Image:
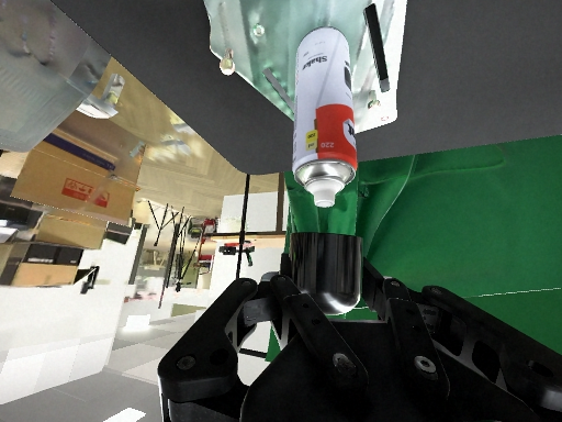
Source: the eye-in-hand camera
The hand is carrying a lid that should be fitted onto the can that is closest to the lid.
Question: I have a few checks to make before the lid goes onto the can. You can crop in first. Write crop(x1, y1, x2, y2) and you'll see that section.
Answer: crop(260, 180, 400, 320)
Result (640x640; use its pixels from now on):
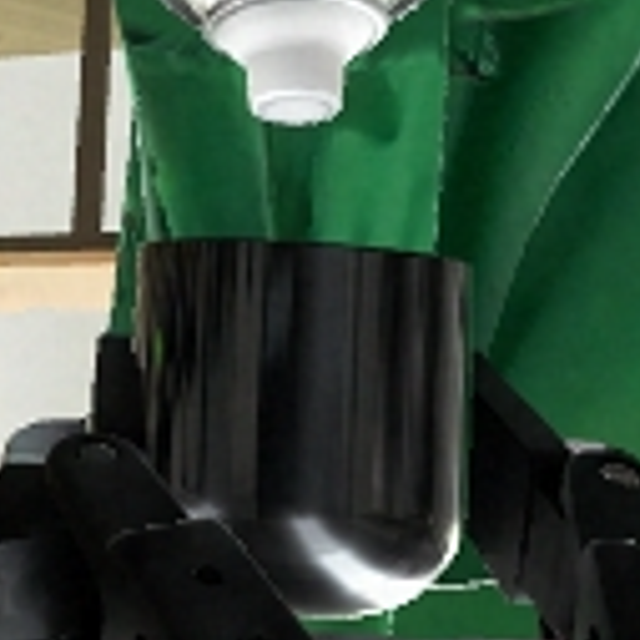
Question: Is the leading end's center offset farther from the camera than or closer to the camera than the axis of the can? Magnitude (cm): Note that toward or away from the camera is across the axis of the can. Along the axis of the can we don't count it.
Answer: Unclear from this view: somewhere between 0.30 cm closer and 0.90 cm farther. I'd look again from closer, or from another side.
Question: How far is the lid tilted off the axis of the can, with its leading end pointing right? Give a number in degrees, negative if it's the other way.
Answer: 3
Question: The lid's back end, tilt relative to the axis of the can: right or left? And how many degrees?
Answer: Left, 3 degrees
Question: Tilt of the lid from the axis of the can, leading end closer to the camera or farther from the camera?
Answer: Closer
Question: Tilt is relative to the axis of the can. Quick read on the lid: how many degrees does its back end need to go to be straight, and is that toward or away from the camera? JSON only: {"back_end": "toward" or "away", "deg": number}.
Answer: {"back_end": "toward", "deg": 6}
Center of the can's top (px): (295,110)
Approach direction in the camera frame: [0.05, -0.95, 0.30]
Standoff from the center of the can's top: 2.57 cm
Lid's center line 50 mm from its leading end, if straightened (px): (306,588)
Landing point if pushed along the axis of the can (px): (297,110)
